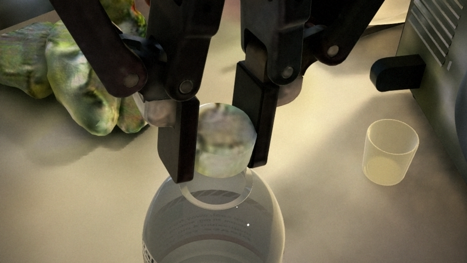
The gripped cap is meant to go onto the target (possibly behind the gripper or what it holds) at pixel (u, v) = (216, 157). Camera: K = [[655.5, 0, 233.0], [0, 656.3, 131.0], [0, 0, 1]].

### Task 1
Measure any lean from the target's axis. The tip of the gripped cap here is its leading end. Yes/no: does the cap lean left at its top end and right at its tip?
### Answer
no

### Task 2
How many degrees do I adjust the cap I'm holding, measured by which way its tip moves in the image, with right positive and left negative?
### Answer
8.1°

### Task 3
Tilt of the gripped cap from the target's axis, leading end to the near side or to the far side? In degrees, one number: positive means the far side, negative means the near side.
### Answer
2.3

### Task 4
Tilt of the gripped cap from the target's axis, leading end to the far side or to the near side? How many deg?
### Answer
2.3° to the far side

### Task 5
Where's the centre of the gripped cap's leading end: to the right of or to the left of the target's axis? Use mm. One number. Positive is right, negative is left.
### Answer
-0.5
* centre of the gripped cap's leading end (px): (215, 150)
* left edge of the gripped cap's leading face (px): (180, 146)
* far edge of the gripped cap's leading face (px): (216, 125)
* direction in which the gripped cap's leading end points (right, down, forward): [-0.18, 0.68, 0.71]
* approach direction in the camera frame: [-0.04, 0.72, 0.69]
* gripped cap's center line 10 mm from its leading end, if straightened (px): (216, 132)
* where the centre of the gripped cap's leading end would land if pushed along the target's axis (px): (215, 157)
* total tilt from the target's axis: 8.4°
